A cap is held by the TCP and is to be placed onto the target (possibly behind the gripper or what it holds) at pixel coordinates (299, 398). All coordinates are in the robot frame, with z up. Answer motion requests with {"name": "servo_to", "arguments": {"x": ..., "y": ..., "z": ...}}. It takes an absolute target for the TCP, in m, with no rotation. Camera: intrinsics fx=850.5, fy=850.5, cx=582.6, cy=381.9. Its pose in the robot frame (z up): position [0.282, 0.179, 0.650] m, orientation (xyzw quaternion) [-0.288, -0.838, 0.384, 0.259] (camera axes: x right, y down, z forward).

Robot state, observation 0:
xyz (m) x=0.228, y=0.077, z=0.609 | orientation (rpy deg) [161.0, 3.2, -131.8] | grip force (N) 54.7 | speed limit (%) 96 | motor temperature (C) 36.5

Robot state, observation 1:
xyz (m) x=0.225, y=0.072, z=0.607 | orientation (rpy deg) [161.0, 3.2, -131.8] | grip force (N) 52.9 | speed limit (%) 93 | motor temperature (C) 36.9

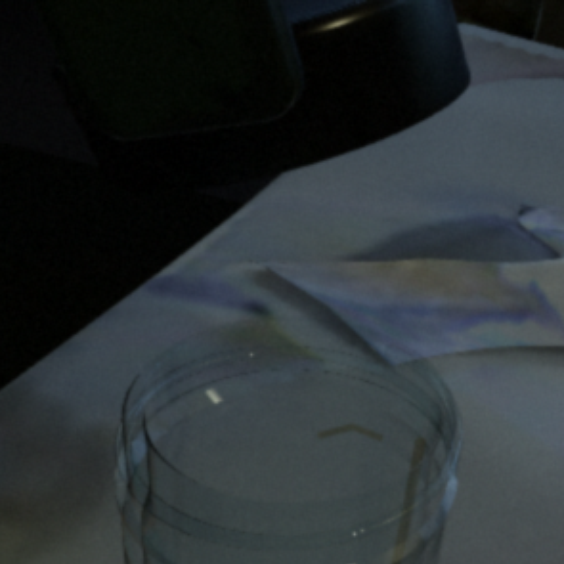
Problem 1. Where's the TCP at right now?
x=0.225, y=0.072, z=0.607

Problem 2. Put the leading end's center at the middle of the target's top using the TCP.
{"name": "servo_to", "arguments": {"x": 0.234, "y": 0.091, "z": 0.575}}

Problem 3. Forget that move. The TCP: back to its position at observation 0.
{"name": "servo_to", "arguments": {"x": 0.228, "y": 0.077, "z": 0.609}}
